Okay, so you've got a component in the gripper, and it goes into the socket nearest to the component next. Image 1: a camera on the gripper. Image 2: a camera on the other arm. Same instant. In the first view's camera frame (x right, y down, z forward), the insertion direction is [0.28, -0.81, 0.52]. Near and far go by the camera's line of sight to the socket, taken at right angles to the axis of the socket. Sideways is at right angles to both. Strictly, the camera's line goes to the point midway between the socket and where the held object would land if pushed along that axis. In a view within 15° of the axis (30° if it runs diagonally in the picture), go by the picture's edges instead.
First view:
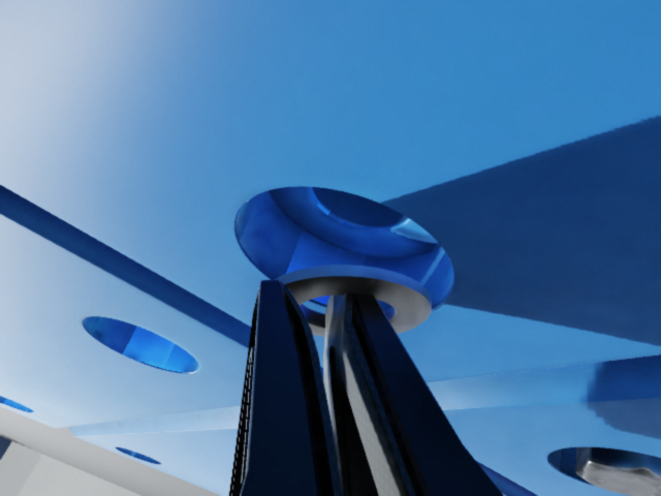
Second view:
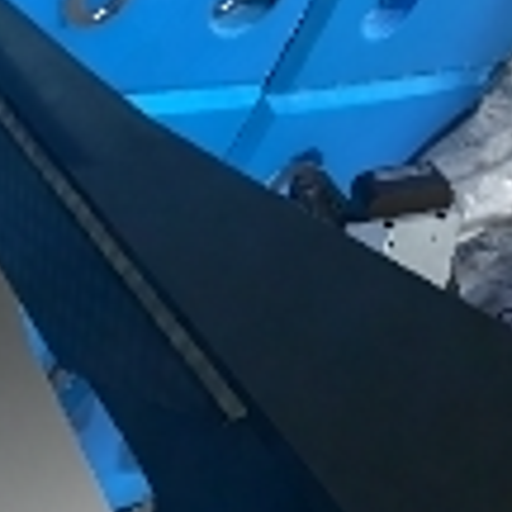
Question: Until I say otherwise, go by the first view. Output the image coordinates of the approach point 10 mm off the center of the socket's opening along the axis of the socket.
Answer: (324, 309)

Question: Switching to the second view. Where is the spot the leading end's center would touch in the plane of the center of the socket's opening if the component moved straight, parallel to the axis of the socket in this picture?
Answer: (288, 177)

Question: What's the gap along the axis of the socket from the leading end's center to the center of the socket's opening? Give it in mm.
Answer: 5 mm

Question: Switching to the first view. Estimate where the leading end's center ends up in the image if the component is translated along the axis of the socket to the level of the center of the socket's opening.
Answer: (353, 277)

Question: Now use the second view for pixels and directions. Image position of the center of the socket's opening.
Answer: (293, 178)

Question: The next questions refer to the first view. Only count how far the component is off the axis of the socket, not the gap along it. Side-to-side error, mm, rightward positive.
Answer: 3 mm

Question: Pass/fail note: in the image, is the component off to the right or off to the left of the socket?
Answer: Off to the right

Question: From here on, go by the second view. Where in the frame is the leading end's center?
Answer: (293, 183)

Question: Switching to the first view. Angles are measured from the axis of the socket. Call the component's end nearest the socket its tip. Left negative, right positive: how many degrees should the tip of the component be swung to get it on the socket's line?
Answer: 14°

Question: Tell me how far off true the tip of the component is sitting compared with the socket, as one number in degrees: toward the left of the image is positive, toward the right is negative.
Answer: 14°

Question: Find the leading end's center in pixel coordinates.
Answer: (347, 299)

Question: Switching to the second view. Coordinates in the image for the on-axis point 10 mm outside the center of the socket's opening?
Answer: (303, 191)

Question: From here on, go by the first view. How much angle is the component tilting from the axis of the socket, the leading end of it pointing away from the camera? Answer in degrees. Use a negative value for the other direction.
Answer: -4

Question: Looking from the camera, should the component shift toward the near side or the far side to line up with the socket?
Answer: Near side

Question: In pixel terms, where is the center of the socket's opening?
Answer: (339, 261)

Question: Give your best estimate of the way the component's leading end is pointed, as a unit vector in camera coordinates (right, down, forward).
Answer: [0.04, -0.89, 0.46]
